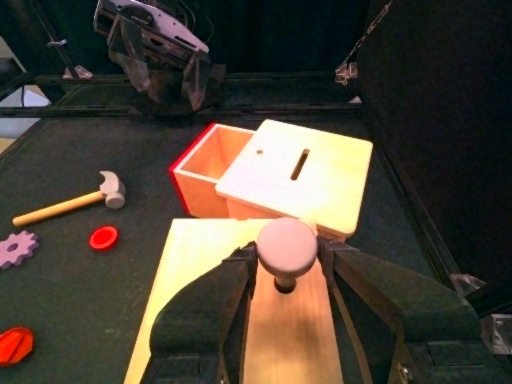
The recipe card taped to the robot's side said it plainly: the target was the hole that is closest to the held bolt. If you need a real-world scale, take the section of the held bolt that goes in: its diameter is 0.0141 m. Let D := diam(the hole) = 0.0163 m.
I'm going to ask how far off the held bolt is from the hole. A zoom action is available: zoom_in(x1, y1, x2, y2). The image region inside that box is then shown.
zoom_in(240, 210, 340, 310)
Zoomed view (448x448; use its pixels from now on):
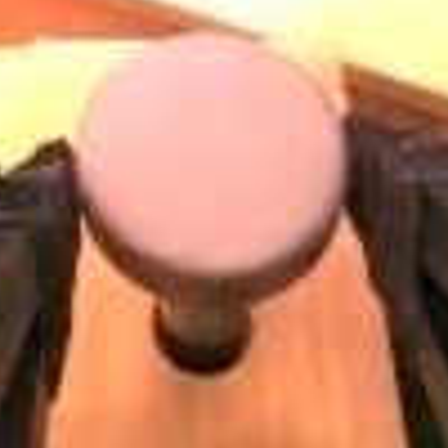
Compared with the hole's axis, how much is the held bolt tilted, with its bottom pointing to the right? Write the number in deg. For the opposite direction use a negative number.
2
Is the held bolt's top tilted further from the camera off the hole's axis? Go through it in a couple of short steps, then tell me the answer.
If it were straight, the held bolt would be seen about 23° from end-on
It's seen about 19° from end-on
Its top leans 23 - 19 = 4° nearer to the camera, so its bottom points further from the camera
=> No
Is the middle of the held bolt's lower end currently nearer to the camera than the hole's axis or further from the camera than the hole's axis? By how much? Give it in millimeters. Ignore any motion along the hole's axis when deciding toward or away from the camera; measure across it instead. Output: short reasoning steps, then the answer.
Bottom at (203, 303), hole at (202, 324)
Gap along the axis ≈ 2.6 mm
Pushed straight in, it lands at (202, 309)
Its miss has a component of 13.9 px further from the camera
Scale that way ≈ 5.99 px/mm
Offset = 13.9 / 5.99 = 2.3 mm
=> Further, 2.3 mm
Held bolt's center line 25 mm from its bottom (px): (206, 242)
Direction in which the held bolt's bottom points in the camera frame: [0.08, 0.62, 0.78]
